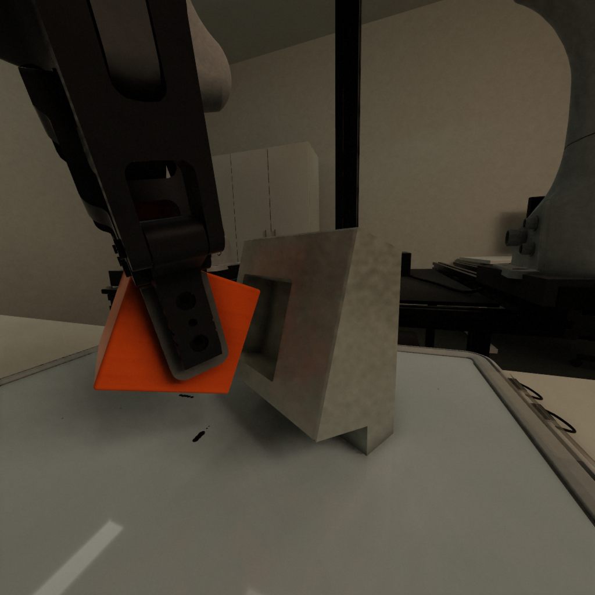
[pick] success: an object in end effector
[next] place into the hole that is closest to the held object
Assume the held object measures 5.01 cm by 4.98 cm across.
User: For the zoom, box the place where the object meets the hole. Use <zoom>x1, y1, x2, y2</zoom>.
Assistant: <zoom>110, 160, 390, 440</zoom>
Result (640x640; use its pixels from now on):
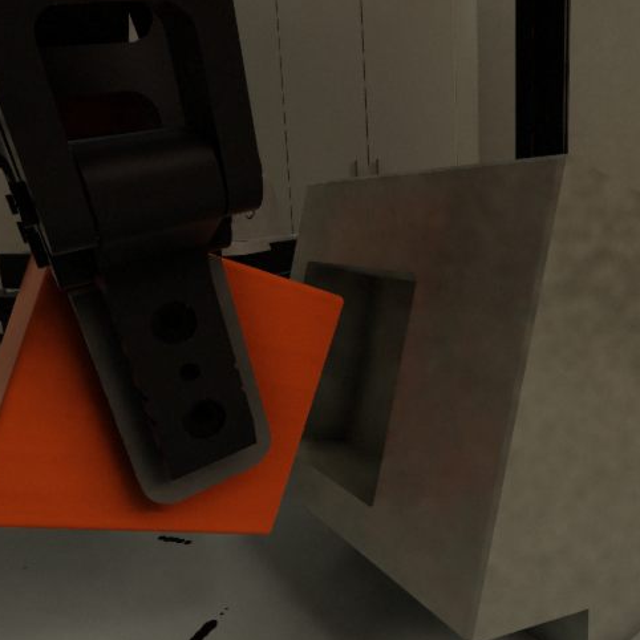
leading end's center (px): (265, 385)
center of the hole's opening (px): (335, 367)
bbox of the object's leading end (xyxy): [203, 274, 347, 537]
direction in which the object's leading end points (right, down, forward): [0.75, 0.26, 0.61]
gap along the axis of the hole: 15.1 mm
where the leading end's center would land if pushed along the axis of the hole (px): (321, 389)

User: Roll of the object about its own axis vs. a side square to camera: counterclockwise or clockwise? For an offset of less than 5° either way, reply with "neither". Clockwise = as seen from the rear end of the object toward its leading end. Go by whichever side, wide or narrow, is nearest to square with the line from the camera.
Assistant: clockwise

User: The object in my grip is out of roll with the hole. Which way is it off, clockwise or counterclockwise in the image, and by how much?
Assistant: Clockwise, by 2°.

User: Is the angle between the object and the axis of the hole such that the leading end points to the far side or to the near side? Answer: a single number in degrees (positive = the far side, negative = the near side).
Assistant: -1

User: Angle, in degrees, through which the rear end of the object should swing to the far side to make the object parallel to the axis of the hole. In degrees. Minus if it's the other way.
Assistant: -1

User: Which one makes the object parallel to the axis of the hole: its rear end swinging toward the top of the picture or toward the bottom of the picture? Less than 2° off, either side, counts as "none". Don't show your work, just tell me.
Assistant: down

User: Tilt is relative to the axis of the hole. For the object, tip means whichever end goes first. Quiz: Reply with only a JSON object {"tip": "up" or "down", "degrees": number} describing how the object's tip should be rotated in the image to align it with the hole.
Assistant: {"tip": "up", "degrees": 7}

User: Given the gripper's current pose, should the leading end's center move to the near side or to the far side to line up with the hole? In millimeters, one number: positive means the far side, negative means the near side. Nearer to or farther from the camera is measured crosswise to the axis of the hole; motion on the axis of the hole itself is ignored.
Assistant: -5.6

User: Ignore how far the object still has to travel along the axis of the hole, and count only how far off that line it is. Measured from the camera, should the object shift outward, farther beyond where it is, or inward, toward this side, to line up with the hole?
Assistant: Inward

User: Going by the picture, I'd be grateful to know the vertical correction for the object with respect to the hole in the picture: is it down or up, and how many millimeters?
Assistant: Up, 5.7 mm
